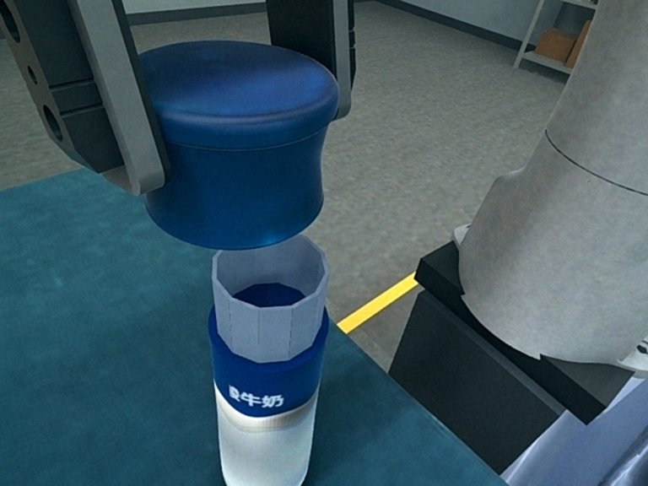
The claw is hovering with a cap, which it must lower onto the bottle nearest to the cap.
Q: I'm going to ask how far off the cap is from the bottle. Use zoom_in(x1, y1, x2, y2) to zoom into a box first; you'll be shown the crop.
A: zoom_in(0, 50, 400, 450)
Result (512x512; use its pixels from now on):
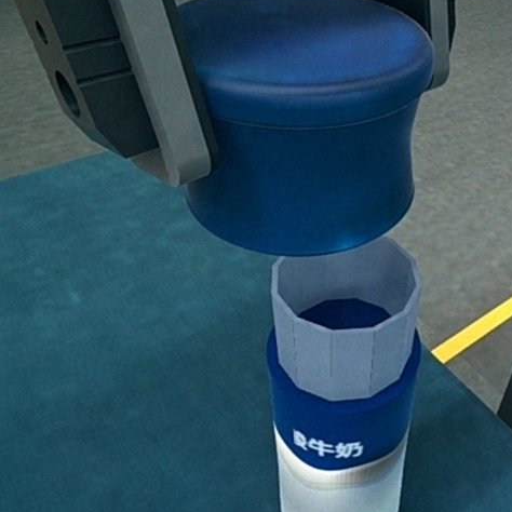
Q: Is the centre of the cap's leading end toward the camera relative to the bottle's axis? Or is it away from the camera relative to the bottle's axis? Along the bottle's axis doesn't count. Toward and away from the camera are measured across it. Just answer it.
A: Toward
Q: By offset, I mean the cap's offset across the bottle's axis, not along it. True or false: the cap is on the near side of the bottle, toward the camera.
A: True
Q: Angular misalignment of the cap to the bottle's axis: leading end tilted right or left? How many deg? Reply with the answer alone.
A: 0 degrees
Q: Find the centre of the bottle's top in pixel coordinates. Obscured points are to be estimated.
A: x=347, y=276
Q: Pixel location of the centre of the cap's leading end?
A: x=304, y=183
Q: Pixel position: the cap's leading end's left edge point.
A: x=187, y=182
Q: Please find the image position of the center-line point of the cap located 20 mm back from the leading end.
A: x=299, y=94
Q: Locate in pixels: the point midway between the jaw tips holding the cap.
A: x=301, y=96
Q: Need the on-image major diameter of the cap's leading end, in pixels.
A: 228
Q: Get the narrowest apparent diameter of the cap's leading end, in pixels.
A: 131
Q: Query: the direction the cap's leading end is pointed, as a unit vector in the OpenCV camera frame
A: [-0.10, 0.75, 0.66]
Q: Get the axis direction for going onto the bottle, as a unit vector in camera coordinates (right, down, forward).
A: [-0.10, 0.74, 0.66]
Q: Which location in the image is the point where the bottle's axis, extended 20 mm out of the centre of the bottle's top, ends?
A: x=348, y=217
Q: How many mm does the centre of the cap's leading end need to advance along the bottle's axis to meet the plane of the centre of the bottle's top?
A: 34.1 mm
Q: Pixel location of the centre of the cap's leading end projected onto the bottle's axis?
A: x=349, y=168
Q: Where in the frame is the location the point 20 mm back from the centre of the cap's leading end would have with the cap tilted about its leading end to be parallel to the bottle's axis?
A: x=300, y=95
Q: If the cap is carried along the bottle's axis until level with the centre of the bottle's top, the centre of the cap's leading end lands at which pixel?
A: x=308, y=293
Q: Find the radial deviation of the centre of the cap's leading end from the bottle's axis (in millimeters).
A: 11.5
